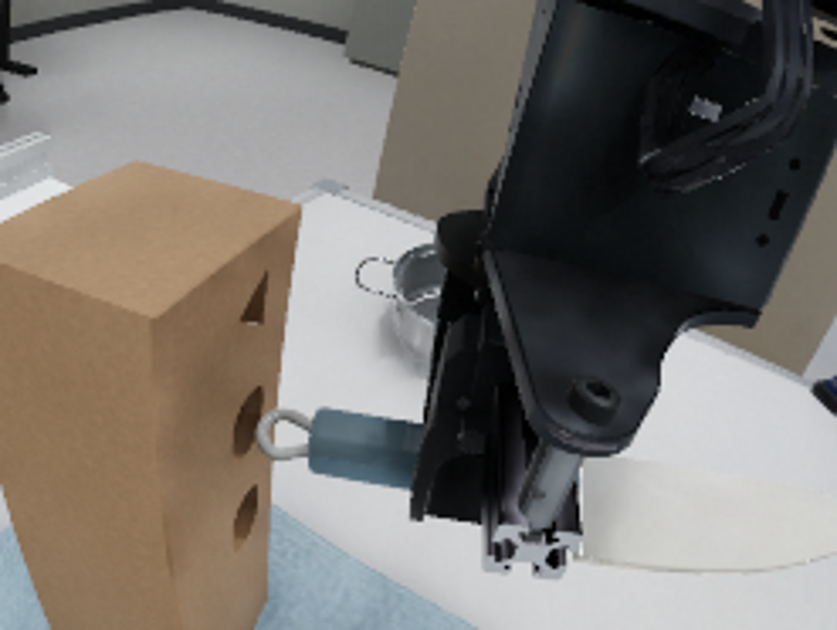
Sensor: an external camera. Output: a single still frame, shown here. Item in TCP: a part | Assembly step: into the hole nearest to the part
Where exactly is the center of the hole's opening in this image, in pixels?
(248, 424)
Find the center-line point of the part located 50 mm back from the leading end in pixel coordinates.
(482, 469)
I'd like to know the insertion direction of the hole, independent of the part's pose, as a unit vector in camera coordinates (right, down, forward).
[-0.95, -0.29, -0.10]
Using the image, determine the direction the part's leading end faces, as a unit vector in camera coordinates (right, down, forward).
[-0.96, -0.18, -0.21]
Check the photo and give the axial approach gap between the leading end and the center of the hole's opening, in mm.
2.1 mm
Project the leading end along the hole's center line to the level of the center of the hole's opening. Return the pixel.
(247, 425)
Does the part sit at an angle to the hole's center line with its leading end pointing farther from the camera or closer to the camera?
closer
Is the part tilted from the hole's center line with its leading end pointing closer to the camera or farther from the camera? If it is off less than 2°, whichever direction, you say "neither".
closer
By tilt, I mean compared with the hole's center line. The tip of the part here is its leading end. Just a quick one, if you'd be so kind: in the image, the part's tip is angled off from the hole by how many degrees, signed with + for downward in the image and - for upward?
+8°
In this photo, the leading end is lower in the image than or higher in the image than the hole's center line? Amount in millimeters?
lower, 0.2 mm
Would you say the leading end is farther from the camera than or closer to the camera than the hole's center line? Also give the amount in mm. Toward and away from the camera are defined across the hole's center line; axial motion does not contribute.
Can't tell exactly from this view: probably between 6.0 mm closer and 5.0 mm farther. A closer look or another angle would help.
